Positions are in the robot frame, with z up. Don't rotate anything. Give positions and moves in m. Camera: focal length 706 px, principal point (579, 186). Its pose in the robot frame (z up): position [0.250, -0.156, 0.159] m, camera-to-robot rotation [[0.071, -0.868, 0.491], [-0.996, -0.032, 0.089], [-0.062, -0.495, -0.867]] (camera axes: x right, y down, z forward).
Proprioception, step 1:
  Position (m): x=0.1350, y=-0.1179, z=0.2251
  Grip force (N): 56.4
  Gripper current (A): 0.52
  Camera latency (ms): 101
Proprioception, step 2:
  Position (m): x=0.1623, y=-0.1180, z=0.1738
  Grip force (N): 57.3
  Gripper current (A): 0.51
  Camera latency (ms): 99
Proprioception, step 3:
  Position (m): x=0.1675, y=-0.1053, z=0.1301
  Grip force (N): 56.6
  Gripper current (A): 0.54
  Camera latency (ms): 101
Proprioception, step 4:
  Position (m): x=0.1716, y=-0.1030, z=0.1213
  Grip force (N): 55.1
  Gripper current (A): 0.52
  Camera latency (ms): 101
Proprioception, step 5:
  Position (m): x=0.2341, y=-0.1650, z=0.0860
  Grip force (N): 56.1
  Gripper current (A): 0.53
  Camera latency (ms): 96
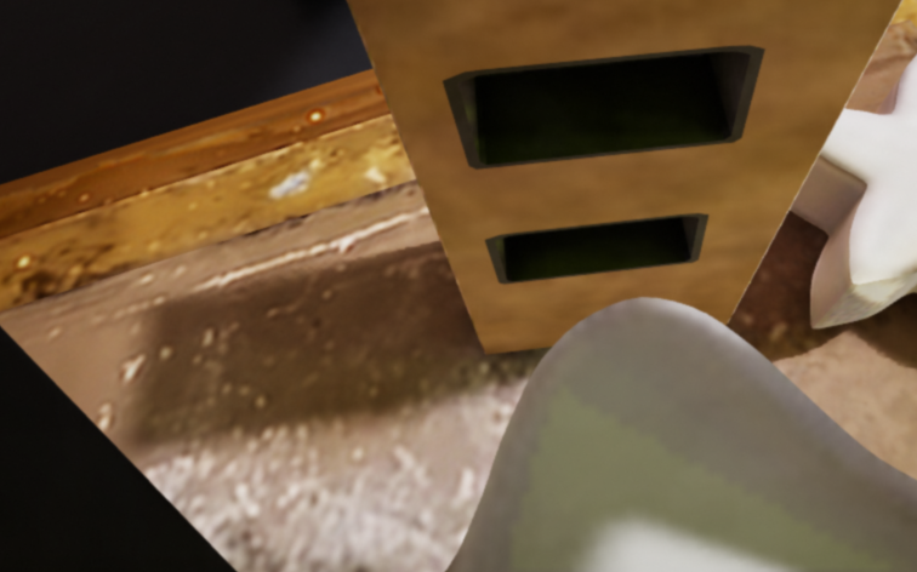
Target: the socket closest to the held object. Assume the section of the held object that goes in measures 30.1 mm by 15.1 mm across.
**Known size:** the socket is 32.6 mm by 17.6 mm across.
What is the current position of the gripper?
x=0.2341, y=-0.1650, z=0.0860
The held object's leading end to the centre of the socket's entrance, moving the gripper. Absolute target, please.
x=0.2597, y=-0.1599, z=0.0844
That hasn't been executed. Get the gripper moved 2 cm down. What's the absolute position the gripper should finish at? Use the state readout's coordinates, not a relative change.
x=0.2341, y=-0.1650, z=0.0660
